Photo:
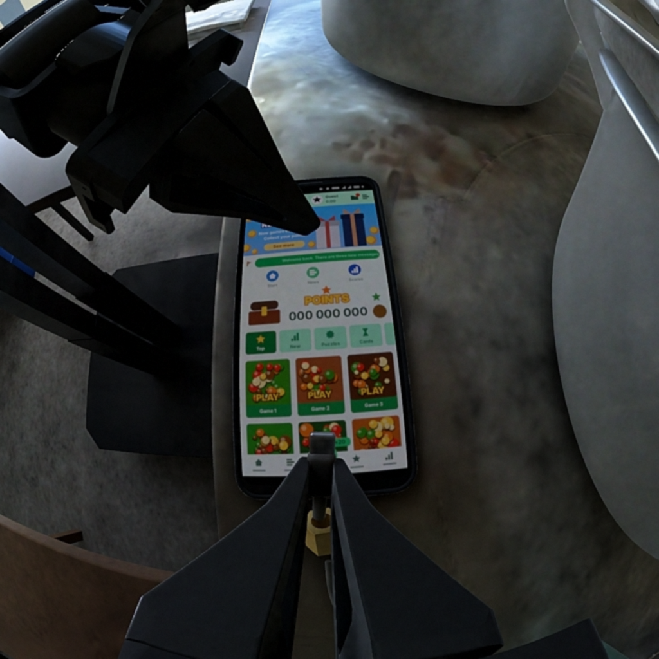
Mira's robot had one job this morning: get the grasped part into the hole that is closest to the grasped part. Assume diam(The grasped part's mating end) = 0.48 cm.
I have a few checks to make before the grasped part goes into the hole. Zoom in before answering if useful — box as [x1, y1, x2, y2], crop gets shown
[250, 430, 370, 550]
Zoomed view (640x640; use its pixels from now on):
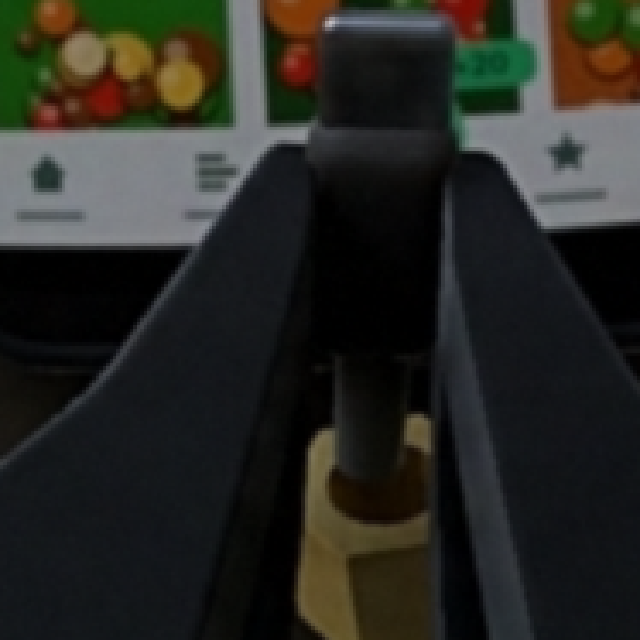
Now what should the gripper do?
Swing the grasped part's back end 7.0° left, pivoting on its leading end. Move the grasped part 2.7 mm away from the camera. Then guide it straight in.
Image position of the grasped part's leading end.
(368, 457)
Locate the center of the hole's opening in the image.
(385, 482)
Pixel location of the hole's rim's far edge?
(379, 442)
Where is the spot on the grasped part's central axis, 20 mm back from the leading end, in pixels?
(378, 242)
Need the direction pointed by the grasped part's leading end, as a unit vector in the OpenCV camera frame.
[-0.05, 0.97, 0.24]
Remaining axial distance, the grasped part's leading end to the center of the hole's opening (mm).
5.8 mm
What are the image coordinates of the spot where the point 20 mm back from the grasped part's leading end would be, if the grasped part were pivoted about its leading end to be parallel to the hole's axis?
(339, 242)
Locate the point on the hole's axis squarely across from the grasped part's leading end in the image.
(377, 429)
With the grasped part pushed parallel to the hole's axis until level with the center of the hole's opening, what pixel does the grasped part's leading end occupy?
(376, 510)
